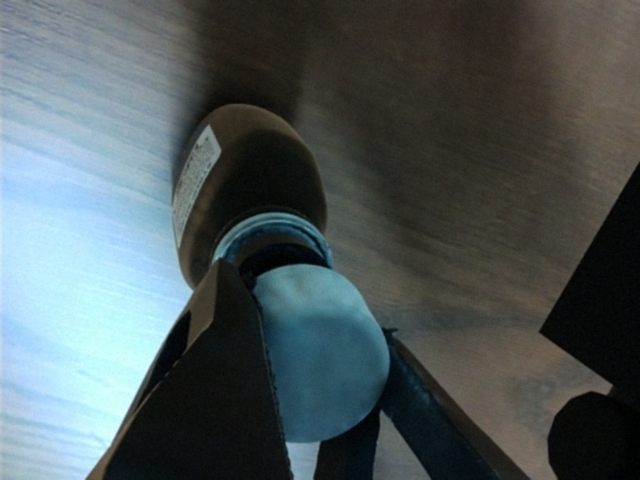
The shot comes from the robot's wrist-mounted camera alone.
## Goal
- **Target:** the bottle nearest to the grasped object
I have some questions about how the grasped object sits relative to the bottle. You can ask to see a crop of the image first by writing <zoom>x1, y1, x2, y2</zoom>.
<zoom>160, 160, 410, 410</zoom>
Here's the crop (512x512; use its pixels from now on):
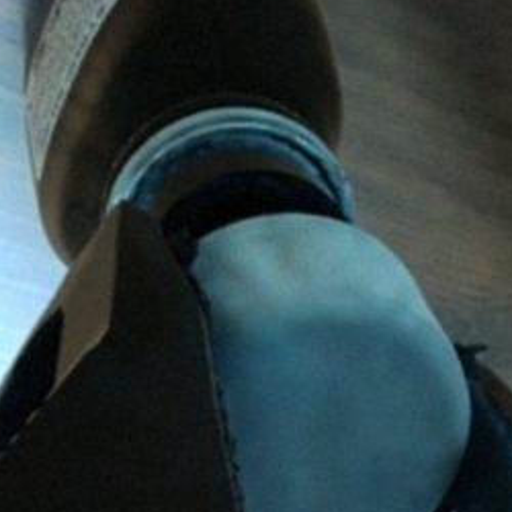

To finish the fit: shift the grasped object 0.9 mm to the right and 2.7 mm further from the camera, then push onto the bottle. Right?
Yes. It's already straight, so go ahead.

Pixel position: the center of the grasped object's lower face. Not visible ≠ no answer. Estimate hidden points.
(276, 357)

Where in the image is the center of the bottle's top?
(251, 276)

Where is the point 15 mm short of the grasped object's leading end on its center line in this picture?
(312, 440)

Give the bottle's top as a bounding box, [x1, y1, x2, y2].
[139, 171, 359, 375]

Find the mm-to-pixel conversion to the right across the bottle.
9.2

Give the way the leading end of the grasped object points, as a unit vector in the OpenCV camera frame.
[-0.23, -0.35, 0.91]

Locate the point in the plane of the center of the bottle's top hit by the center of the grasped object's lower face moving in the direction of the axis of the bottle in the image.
(234, 258)

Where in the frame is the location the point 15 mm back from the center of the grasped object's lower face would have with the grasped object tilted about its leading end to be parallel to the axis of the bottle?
(310, 439)
